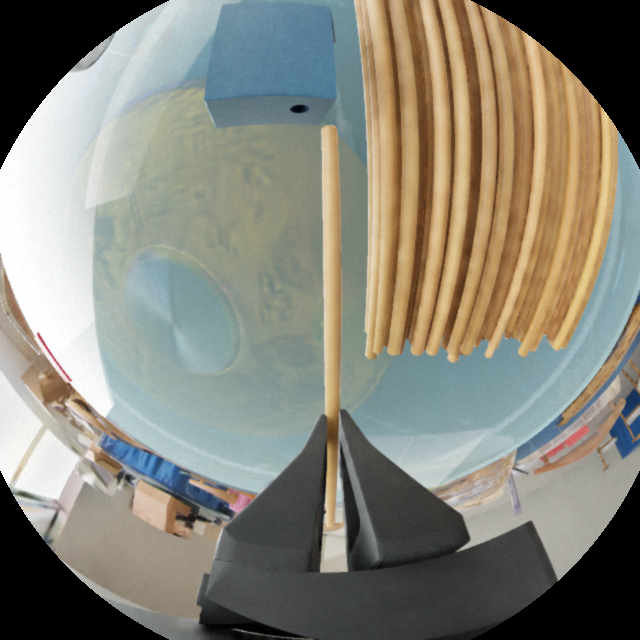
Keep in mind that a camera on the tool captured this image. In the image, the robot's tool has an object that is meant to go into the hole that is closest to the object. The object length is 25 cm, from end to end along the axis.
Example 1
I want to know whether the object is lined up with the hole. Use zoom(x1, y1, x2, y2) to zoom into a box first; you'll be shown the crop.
zoom(260, 70, 400, 210)
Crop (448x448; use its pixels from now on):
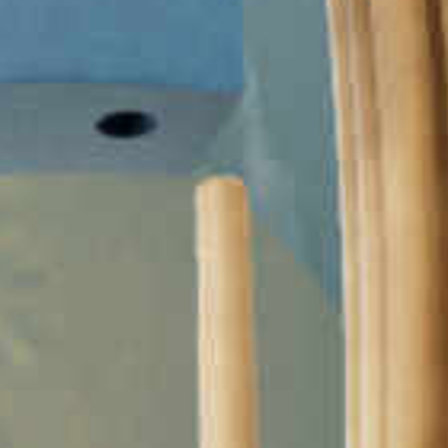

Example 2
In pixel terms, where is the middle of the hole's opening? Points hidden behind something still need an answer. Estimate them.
(127, 125)

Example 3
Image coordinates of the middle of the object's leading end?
(221, 182)

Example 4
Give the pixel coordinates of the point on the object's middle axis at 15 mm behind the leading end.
(225, 308)

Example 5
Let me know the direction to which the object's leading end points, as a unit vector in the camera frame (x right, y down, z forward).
[-0.02, -0.93, -0.36]

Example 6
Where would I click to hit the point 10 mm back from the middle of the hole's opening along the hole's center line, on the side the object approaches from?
(128, 200)

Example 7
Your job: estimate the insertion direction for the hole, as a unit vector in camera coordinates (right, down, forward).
[-0.02, -0.94, -0.35]

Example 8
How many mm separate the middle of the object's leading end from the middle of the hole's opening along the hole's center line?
8 mm

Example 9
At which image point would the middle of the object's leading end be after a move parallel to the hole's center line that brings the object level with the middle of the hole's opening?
(219, 120)

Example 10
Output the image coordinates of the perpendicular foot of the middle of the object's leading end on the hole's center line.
(127, 187)

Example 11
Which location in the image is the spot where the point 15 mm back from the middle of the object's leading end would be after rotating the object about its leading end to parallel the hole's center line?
(225, 308)

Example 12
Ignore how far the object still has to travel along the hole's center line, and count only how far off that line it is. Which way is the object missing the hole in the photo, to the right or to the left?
It's missing it to the right.

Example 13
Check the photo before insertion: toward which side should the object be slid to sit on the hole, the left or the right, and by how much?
The left, 10 mm

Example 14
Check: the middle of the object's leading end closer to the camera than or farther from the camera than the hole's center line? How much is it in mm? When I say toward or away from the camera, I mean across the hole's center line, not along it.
1 mm closer
